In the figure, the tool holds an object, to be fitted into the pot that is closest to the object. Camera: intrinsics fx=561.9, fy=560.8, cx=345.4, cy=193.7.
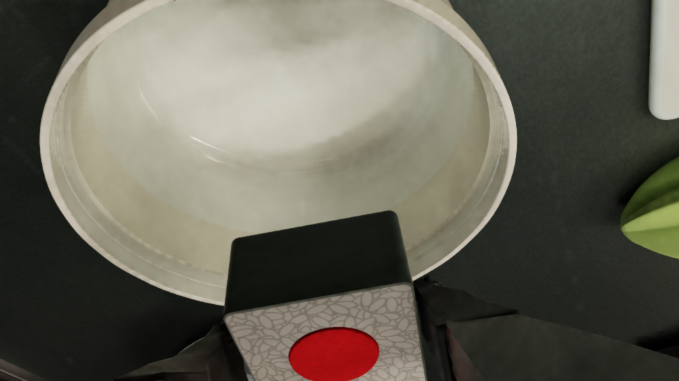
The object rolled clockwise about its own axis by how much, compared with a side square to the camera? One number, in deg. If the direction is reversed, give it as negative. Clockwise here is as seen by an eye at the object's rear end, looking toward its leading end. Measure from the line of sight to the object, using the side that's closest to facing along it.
-8
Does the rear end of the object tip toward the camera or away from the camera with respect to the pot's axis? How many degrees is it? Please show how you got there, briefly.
If it were straight, the object would be seen about 56° from end-on
It's seen about 48° from end-on
Its rear end leans 56 - 48 = 8° toward the camera, so its leading end points away from the camera
=> 8° toward
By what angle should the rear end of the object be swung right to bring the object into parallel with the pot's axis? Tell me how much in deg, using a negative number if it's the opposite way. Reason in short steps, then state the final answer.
Leading end at (328, 276)
20 mm back along its center line: (333, 347)
If it were straight, that would be at (334, 354)
The difference has a component of 0.4 px left
At about 4.74 px/mm, that's 0.4 / 4.74 = 0.1 mm
Its rear end leans asin(0.1 / 20) = 0° that way
=> 0
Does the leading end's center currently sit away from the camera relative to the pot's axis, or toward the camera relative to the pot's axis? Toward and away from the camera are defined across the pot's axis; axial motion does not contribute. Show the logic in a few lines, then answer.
Leading end at (328, 276), pot at (289, 191)
Gap along the axis ≈ 22.6 mm
Pushed straight in, it lands at (322, 205)
Its miss has a component of 15.7 px away from the camera
Scale that way ≈ 2.59 px/mm
Offset = 15.7 / 2.59 = 6.1 mm
=> Away
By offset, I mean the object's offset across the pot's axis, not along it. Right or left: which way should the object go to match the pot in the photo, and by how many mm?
Left, 8.4 mm
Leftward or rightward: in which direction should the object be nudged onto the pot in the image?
Leftward
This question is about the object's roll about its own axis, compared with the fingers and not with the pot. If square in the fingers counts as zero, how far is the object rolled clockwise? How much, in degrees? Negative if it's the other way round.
1
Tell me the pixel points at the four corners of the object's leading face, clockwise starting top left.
(229, 235), (395, 204), (412, 311), (272, 336)
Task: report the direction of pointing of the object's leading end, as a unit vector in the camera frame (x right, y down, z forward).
[-0.08, -0.63, 0.77]
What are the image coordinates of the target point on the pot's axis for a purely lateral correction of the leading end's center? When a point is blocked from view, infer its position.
(291, 263)
